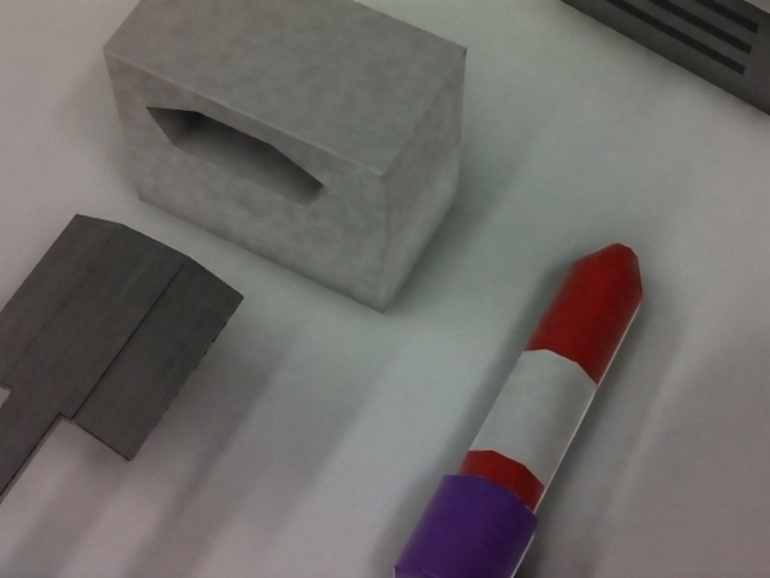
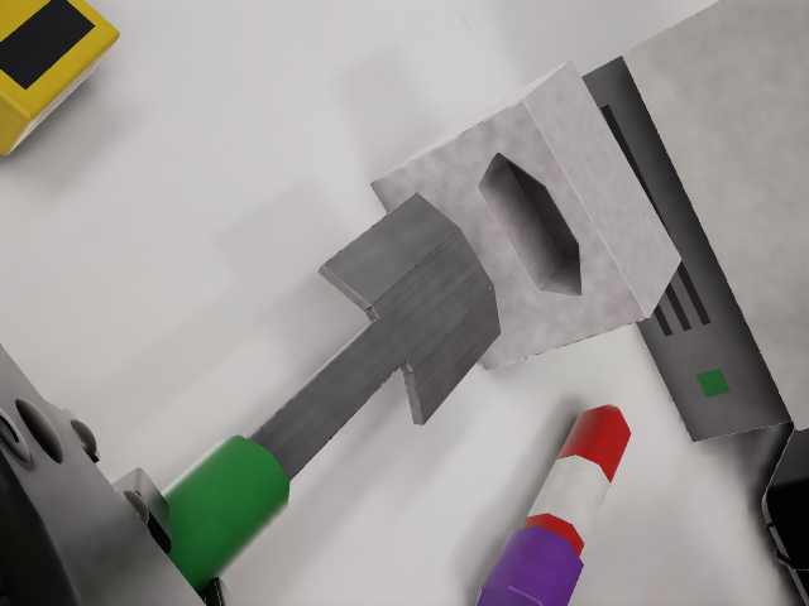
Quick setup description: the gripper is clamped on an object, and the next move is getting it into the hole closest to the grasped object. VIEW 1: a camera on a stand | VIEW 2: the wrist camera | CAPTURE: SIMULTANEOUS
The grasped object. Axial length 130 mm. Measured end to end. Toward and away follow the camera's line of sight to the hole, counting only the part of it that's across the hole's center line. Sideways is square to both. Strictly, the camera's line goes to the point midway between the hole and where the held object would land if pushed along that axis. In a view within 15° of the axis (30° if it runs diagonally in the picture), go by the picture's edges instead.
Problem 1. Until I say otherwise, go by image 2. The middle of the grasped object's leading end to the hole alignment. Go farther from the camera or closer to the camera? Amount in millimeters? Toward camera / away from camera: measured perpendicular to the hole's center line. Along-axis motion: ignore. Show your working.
Image 2: leading end at (454, 265), hole at (534, 227)
Image 1: leading end at (160, 258), hole at (237, 152)
Let g be the gap along the axis, d the offset away from image 2's camera, and s the offset to the right in image 2
s ≈ -7.5 mm
In image 2 it looks 18.1 mm out along the axis: 0.54 g + 0.84 d + 0.03 s = 18.1
In image 1 it looks 24.5 mm out along the axis: 0.89 g + 0.34 d - 0.32 s = 24.5
Solving: g = 21.9 mm, d = 7.8 mm
=> 7.8 mm closer

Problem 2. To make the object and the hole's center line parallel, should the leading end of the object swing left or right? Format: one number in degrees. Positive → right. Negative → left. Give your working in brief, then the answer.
Leading end at (454, 265)
50 mm back along its center line: (334, 381)
If it were straight, that would be at (339, 384)
The difference has a component of 5.2 px left
At about 5.4 px/mm, that's 5.2 / 5.4 = 1.0 mm
Its tail end leans asin(1.0 / 50) = 1° that way, so its leading end points right
=> -1

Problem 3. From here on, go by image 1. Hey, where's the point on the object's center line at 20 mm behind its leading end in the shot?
(100, 340)

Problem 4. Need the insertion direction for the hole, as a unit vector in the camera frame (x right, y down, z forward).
[0.47, -0.76, 0.45]

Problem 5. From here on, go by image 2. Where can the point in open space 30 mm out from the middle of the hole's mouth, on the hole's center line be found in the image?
(483, 284)

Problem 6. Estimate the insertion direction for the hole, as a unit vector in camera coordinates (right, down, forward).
[0.47, -0.47, 0.75]

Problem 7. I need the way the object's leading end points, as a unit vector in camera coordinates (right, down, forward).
[0.49, -0.46, 0.74]

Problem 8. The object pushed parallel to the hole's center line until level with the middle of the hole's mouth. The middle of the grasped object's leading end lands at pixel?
(493, 226)

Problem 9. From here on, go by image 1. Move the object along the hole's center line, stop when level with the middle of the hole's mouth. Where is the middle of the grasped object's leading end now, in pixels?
(221, 172)
